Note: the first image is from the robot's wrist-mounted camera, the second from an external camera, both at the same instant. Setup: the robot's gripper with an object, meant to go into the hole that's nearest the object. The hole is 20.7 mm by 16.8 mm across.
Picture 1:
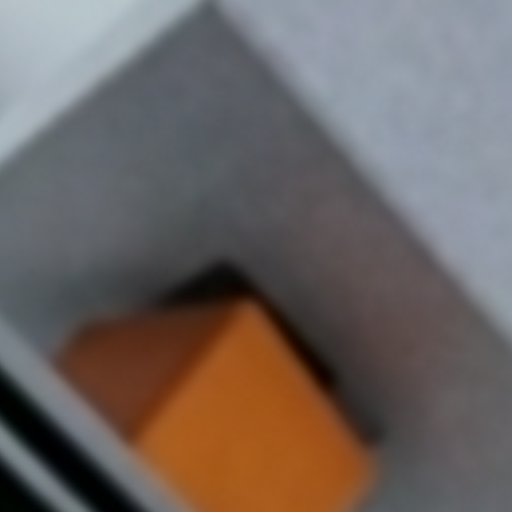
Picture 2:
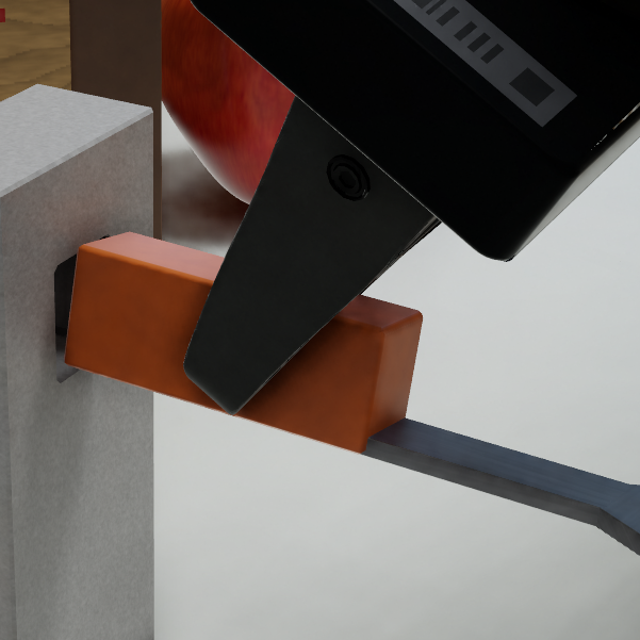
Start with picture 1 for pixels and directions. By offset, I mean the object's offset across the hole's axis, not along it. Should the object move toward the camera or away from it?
away
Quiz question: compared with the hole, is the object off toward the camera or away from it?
Toward it
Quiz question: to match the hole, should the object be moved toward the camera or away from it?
Away from it
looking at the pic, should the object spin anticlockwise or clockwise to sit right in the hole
anticlockwise
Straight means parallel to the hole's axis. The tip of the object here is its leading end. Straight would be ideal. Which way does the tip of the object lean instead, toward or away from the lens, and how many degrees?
Toward the lens, 2°
